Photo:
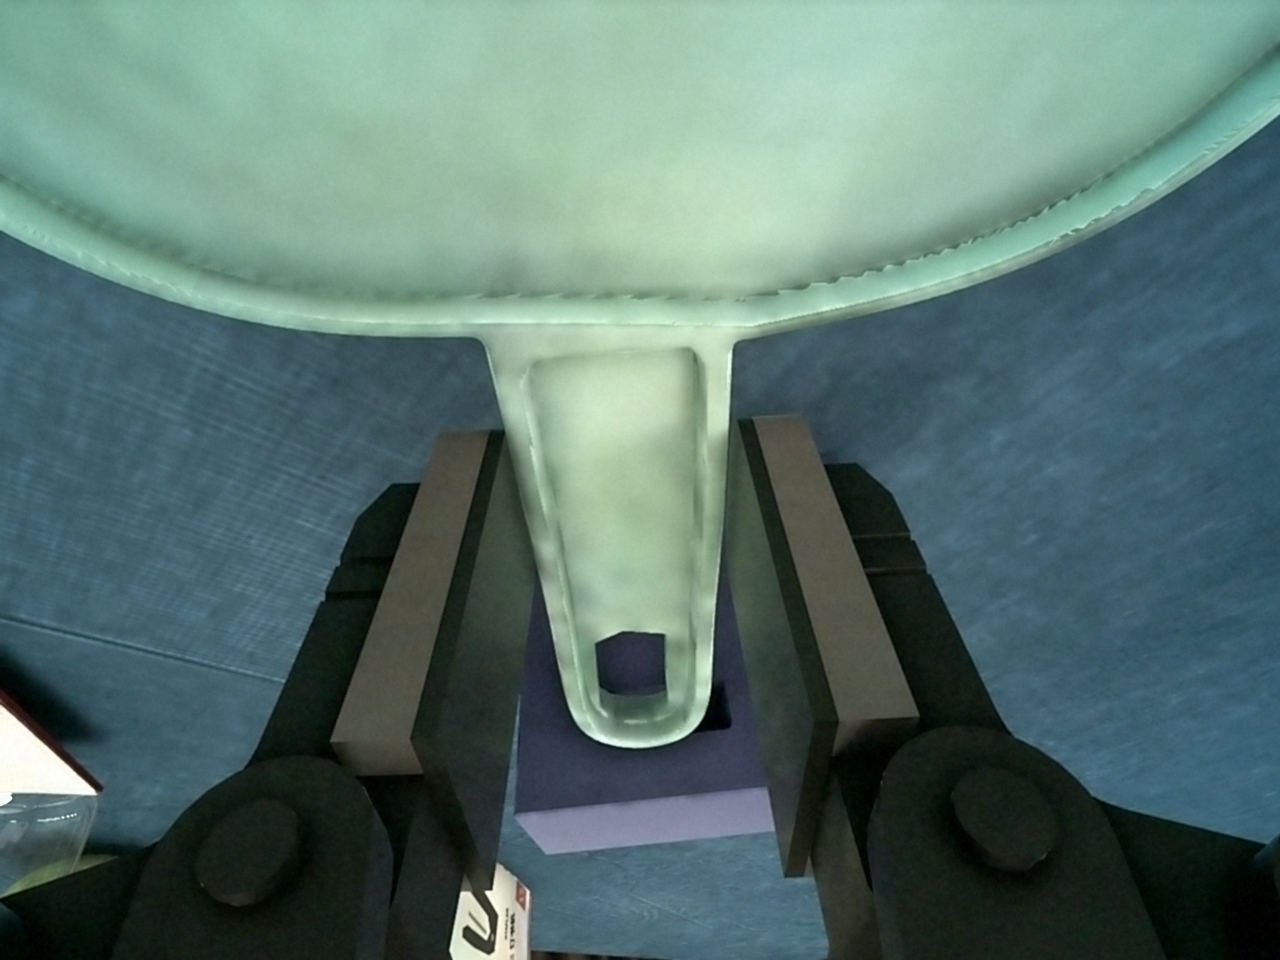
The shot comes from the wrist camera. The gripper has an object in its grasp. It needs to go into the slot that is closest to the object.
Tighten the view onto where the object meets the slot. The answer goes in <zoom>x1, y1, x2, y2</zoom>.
<zoom>450, 380, 910, 840</zoom>
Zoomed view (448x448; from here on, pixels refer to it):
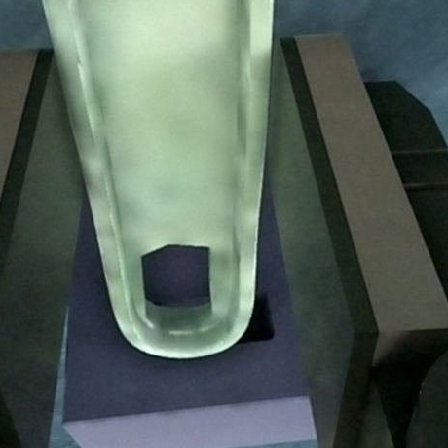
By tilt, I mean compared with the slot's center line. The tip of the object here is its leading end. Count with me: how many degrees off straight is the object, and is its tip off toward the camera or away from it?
3 degrees, toward the camera.
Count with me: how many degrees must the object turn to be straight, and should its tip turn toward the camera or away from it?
3 degrees, away from the camera.
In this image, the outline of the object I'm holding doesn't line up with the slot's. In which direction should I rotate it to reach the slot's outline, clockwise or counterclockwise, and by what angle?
Counterclockwise, 2°.
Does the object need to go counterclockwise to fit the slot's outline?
Yes
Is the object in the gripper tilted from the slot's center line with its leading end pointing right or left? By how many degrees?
Left, 6 degrees
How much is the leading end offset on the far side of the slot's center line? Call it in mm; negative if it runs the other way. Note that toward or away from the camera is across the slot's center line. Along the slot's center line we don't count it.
-2
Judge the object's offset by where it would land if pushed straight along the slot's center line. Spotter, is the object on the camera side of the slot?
Yes
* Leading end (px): (185, 337)
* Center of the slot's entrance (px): (208, 321)
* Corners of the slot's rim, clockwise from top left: (145, 304), (267, 289), (275, 339), (147, 353)
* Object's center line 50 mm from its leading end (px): (167, 138)
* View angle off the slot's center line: 24 degrees
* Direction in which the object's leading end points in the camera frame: [0.05, 0.72, 0.70]
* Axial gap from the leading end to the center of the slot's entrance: 2 mm
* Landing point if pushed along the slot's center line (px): (187, 341)
